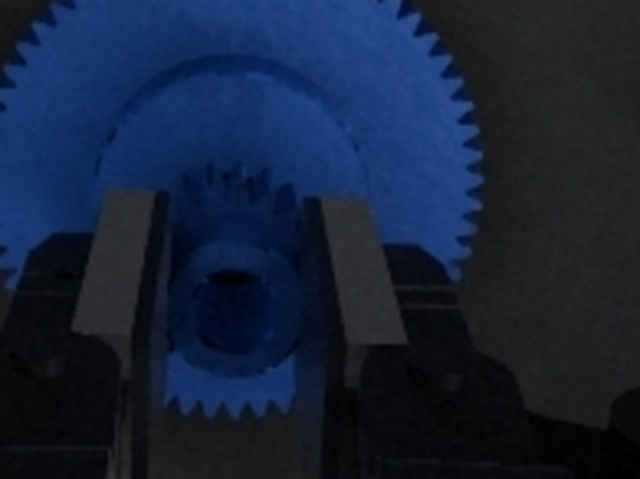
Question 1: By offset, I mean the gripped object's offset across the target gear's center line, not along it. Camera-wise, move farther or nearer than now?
Nearer

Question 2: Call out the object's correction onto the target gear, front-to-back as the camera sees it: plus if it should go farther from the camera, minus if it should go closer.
-4.5 mm

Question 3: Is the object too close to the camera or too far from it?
Too far
